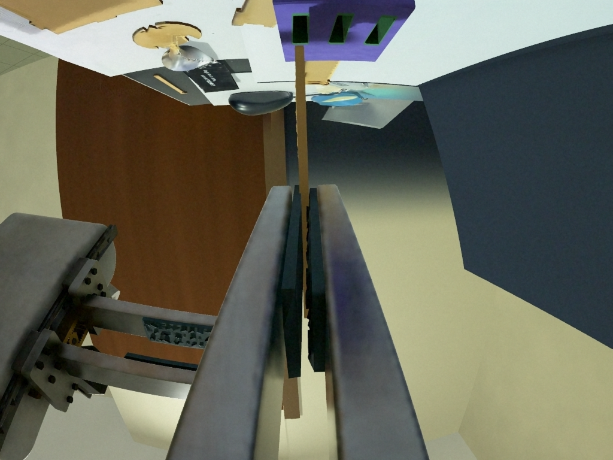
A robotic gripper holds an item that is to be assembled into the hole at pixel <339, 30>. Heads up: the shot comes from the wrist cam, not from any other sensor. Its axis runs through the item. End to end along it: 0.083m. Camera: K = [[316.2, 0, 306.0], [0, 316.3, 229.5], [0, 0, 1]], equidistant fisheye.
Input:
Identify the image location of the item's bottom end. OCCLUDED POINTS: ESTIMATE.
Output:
(299, 50)

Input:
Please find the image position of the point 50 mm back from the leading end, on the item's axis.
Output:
(304, 212)

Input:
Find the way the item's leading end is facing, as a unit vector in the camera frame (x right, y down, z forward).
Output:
[-0.03, -0.97, -0.22]

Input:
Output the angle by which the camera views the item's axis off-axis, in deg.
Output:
70 degrees

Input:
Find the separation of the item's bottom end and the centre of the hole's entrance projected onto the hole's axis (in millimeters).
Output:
9 mm

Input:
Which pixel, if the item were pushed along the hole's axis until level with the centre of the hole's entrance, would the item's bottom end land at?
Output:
(298, 25)

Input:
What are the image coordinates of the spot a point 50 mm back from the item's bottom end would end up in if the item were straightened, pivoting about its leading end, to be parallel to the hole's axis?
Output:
(304, 212)

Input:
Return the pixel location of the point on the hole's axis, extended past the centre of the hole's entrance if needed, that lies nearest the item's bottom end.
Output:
(340, 54)

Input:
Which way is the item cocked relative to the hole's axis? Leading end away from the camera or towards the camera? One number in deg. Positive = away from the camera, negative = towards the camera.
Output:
0

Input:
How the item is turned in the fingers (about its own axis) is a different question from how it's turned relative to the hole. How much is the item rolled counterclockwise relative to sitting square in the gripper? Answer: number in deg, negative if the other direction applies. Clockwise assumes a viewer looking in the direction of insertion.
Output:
-2

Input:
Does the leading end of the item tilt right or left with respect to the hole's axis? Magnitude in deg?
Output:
0 degrees

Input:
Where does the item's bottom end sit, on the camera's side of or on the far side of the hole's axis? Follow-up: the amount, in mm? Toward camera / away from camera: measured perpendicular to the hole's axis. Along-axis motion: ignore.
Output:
camera's side, 5 mm

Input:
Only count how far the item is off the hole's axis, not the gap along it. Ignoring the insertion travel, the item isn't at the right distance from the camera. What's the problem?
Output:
It's too close to the camera.

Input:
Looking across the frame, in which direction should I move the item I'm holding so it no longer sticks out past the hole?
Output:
To the right.

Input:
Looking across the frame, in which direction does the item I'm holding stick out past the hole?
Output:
To the left.

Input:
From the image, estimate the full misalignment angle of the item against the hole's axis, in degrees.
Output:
0 degrees
